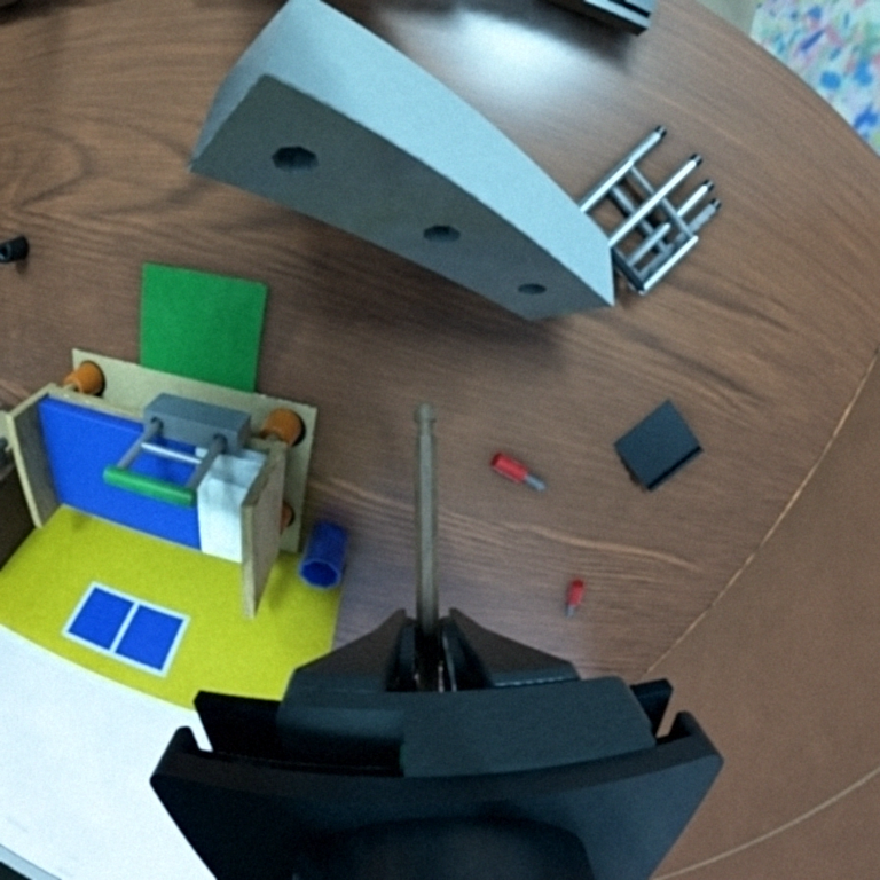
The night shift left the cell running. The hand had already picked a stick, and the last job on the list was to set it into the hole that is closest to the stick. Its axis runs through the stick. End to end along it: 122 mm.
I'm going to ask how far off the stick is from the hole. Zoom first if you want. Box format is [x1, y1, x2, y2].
[350, 160, 680, 490]
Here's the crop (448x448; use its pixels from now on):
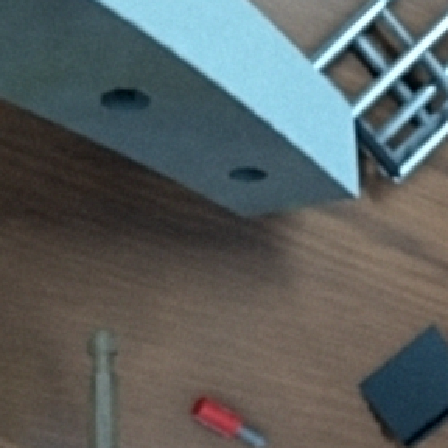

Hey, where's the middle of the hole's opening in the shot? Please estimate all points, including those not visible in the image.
(125, 100)

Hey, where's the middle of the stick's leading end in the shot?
(102, 330)

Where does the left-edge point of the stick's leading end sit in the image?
(88, 330)

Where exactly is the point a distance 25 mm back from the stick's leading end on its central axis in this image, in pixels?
(103, 428)

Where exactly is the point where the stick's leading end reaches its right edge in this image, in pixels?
(116, 330)

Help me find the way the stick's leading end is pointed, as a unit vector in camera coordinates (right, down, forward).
[-0.01, -1.00, 0.05]

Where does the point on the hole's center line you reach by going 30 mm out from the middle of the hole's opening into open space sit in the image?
(120, 197)

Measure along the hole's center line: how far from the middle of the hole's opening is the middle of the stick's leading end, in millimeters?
66.1 mm

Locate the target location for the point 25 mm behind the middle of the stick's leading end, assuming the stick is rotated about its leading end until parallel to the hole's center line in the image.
(98, 428)

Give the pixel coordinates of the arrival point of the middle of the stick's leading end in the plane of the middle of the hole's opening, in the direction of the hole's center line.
(114, 100)

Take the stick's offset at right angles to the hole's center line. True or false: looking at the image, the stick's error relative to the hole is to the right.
False

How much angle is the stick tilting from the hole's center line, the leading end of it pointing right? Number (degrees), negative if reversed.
-3

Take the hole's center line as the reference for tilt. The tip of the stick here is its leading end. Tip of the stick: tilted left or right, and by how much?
Left by 3°
